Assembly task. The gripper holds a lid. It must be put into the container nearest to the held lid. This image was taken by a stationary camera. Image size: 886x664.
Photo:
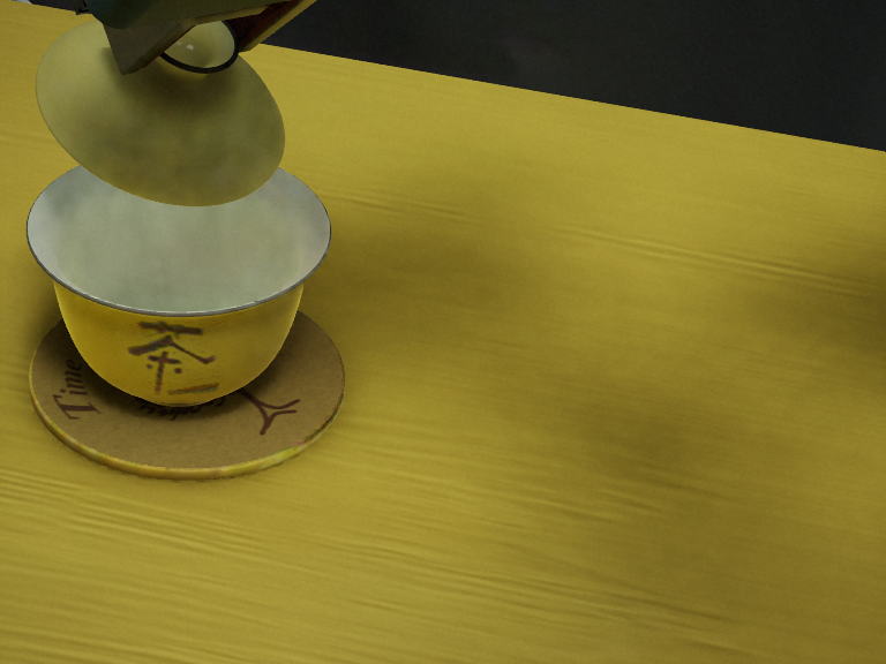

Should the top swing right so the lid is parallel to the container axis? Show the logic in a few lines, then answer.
Bottom at (161, 112)
30 mm back along its center line: (191, 38)
If it were straight, that would be at (161, 21)
The difference has a component of 30.0 px right
At about 3.56 px/mm, that's 30.0 / 3.56 = 8.4 mm
Its top leans asin(8.4 / 30) = 16° that way, so its bottom points left
Final answer: No

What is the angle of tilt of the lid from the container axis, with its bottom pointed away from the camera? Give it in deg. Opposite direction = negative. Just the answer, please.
+12

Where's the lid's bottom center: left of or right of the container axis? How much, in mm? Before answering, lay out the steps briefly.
Bottom at (161, 112), container at (179, 226)
Gap along the axis ≈ 37.7 mm
Pushed straight in, it lands at (160, 220)
Its miss has a component of 18.8 px left
Scale that way ≈ 3.38 px/mm
Offset = 18.8 / 3.38 = 5.6 mm
Final answer: Left, 5.6 mm

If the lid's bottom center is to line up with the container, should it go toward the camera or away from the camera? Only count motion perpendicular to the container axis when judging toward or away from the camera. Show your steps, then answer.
Bottom at (161, 112), container at (179, 226)
Gap along the axis ≈ 37.7 mm
Pushed straight in, it lands at (160, 220)
Its miss has a component of 5.7 px away from the camera
Scale that way ≈ 1.87 px/mm
Offset = 5.7 / 1.87 = 3.0 mm
Final answer: Toward
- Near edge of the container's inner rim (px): (179, 311)
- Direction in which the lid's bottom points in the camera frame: [-0.36, 0.63, 0.69]
